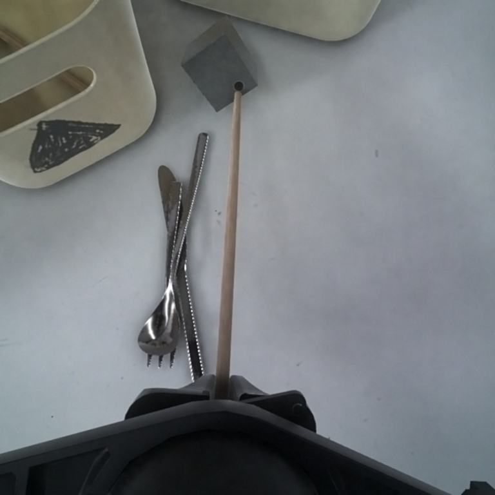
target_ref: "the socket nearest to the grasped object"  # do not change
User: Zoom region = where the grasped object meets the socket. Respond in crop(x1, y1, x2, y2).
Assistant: crop(180, 30, 280, 130)
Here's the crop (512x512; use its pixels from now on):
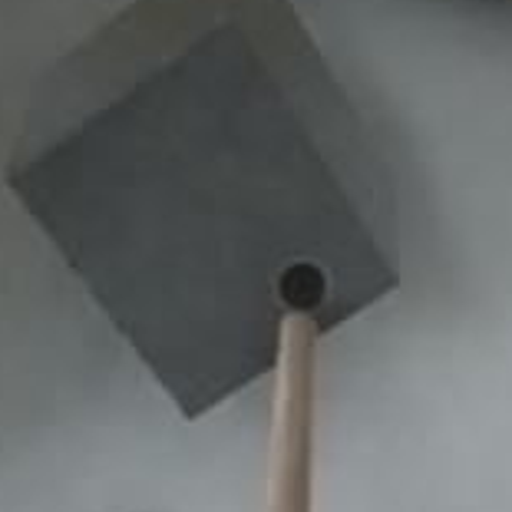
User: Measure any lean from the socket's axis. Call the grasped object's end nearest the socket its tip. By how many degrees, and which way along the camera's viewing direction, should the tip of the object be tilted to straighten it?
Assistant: 13.3° away from the camera
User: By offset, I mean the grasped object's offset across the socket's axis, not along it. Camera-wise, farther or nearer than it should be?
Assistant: Farther
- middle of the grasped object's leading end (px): [299, 323]
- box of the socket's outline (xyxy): [278, 262, 327, 311]
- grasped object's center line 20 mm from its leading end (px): [294, 413]
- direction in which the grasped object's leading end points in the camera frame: [0.03, -0.88, 0.47]
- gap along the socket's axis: 4 mm
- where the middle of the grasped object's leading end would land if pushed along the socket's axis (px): [299, 312]
